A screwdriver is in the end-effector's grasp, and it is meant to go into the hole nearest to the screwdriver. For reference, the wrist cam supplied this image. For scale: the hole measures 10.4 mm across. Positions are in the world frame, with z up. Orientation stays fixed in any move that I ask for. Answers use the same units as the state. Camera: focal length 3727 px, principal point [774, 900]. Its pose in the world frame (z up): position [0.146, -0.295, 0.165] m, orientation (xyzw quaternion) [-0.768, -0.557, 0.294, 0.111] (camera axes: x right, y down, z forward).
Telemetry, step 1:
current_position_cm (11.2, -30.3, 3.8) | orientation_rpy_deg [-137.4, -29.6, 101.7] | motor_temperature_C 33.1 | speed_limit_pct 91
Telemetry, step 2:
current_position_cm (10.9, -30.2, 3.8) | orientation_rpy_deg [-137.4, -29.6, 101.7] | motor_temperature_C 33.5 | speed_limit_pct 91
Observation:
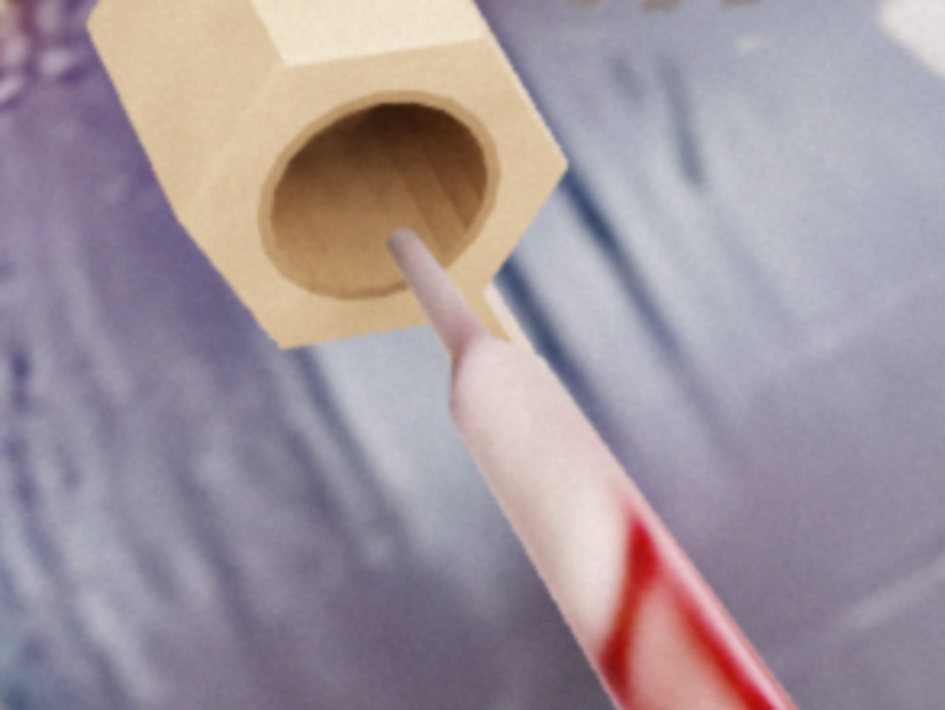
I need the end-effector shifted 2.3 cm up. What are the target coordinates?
(10.9, -30.2, 6.1)
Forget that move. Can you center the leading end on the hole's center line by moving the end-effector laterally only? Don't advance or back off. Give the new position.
(10.9, -30.2, 3.8)
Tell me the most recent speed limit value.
91%
